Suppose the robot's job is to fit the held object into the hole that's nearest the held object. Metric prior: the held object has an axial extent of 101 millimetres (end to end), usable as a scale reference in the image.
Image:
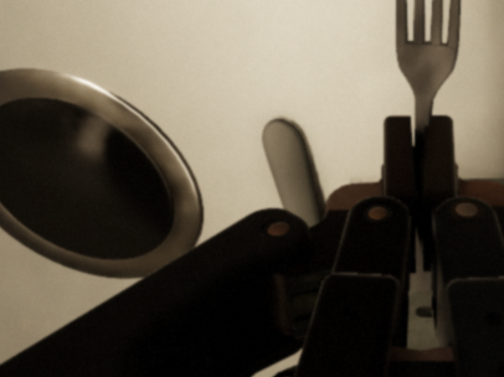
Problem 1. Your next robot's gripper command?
Swing the held object's rear end 10° left and 2° to the near side, pivoting on its leading end. Move the held object 1.0 mm right and 2.7 mm to the far side. Then slide it straight in.

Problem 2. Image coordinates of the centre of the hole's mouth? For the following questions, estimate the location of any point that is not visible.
[428, 312]

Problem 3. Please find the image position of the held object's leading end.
[420, 290]

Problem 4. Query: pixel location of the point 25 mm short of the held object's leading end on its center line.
[422, 218]

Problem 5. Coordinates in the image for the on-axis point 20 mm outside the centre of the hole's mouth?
[418, 262]

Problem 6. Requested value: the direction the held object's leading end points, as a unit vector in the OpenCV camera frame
[0.00, 0.89, 0.46]

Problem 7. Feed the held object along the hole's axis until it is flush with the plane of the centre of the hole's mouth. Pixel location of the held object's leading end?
[426, 319]

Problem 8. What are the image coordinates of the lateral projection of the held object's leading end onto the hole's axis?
[422, 282]
